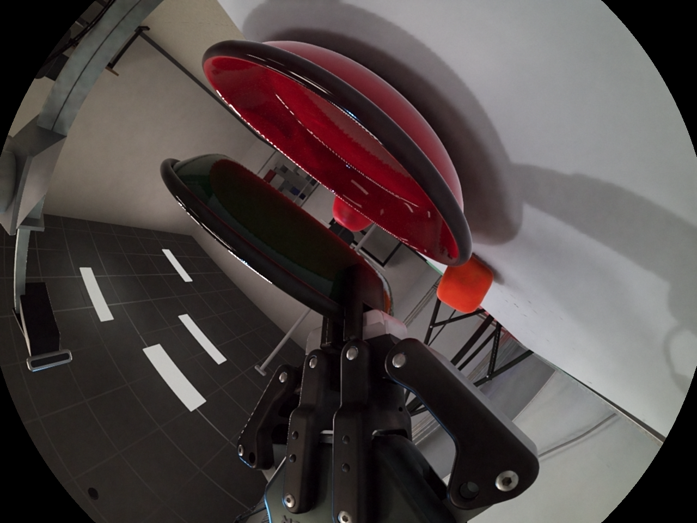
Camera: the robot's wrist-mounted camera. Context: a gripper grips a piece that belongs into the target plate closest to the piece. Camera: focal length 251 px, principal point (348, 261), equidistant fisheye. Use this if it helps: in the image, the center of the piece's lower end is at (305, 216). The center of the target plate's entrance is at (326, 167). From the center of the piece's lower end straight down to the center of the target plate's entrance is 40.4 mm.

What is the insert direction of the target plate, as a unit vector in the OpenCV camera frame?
[0.62, -0.78, -0.09]

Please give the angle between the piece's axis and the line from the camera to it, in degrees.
88

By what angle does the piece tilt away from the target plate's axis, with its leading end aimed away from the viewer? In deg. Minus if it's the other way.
+5

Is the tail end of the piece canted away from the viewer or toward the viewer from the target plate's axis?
toward

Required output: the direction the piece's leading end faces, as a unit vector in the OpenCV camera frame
[0.61, -0.79, -0.01]

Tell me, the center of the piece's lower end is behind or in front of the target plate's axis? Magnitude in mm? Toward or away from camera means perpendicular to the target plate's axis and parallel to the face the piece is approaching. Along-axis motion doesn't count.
Hard to tell from this view: probably between 12 mm in front and 10 mm behind. I'd look again from closer, or from another side.

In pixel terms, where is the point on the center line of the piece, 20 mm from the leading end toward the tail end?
(290, 236)

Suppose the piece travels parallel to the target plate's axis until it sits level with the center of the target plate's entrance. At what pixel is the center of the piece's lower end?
(336, 177)

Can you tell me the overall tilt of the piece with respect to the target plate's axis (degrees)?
5

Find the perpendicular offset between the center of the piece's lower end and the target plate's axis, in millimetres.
13
